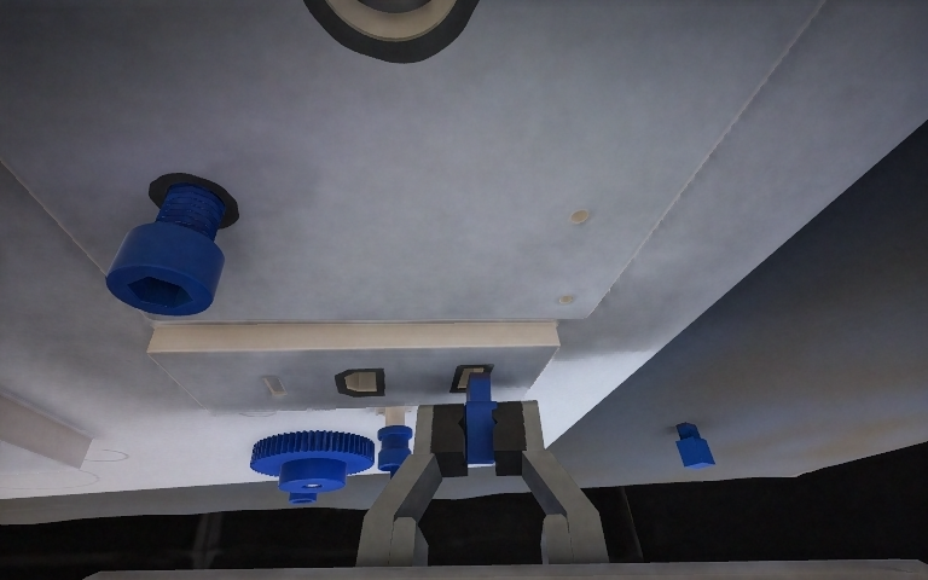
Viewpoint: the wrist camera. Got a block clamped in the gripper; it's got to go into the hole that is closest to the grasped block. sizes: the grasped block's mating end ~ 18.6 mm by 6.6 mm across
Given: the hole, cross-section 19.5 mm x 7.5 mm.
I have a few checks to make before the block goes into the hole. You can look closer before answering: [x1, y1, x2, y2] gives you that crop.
[390, 310, 540, 460]
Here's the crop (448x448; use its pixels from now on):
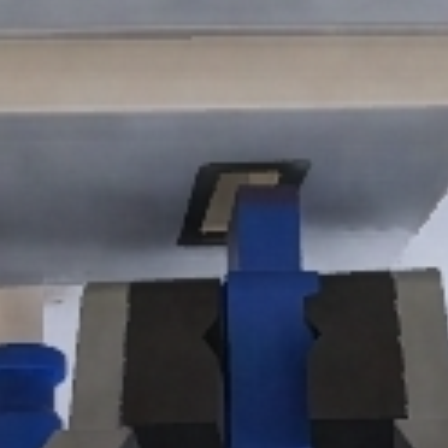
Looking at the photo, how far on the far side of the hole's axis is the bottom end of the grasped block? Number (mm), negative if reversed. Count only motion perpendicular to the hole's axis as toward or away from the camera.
-2.1
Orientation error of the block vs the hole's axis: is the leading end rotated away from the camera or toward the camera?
toward
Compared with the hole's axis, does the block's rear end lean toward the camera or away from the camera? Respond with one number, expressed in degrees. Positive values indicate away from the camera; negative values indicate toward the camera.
5
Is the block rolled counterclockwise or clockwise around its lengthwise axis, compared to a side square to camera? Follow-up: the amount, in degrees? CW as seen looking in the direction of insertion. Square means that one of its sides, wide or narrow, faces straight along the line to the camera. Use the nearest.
clockwise, 6 deg
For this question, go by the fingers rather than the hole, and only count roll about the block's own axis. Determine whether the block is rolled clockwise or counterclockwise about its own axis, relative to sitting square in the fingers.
clockwise
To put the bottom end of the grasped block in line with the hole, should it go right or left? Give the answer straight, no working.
left
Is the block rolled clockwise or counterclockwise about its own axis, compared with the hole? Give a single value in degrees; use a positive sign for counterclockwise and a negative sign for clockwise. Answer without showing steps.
5
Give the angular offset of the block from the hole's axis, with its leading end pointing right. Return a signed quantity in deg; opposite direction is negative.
4
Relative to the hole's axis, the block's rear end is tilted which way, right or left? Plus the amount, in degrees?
left, 4 deg
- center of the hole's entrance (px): (239, 207)
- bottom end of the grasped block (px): (260, 210)
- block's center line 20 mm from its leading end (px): (266, 394)
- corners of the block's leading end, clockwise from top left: (237, 185), (298, 185), (280, 233), (225, 233)
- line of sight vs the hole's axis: 68 deg
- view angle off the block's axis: 73 deg
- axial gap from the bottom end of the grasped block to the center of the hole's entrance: 1.6 mm
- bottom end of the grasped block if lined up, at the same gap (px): (240, 219)
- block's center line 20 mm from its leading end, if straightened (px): (281, 389)
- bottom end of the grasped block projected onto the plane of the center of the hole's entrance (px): (258, 197)
